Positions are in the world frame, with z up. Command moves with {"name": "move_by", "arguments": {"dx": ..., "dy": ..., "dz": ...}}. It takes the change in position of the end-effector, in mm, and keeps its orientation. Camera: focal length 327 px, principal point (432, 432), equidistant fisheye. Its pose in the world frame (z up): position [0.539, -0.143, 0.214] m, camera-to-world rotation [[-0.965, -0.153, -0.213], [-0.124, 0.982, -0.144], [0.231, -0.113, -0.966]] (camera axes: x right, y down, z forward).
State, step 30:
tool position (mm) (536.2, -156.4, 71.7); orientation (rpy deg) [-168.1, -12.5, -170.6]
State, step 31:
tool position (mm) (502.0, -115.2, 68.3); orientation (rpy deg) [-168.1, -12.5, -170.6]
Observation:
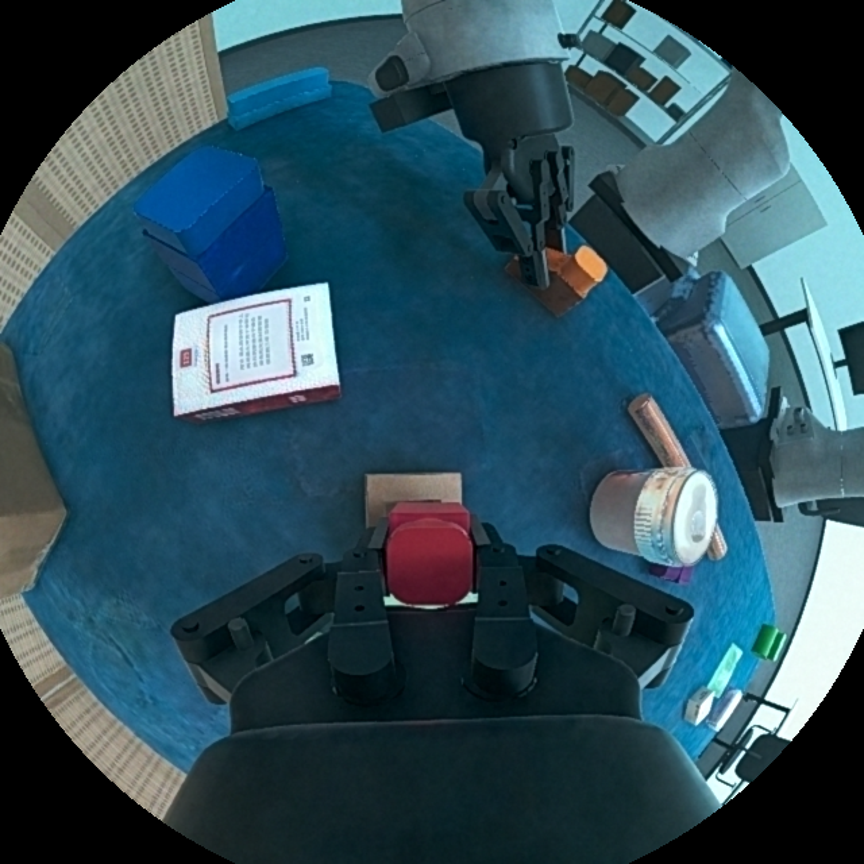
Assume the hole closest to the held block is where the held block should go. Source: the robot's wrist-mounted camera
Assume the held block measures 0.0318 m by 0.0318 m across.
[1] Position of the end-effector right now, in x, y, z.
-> (502.0, -115.2, 68.3)

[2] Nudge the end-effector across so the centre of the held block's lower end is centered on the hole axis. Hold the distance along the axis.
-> {"name": "move_by", "arguments": {"dx": 5.3, "dy": 1.5, "dz": 0.0}}
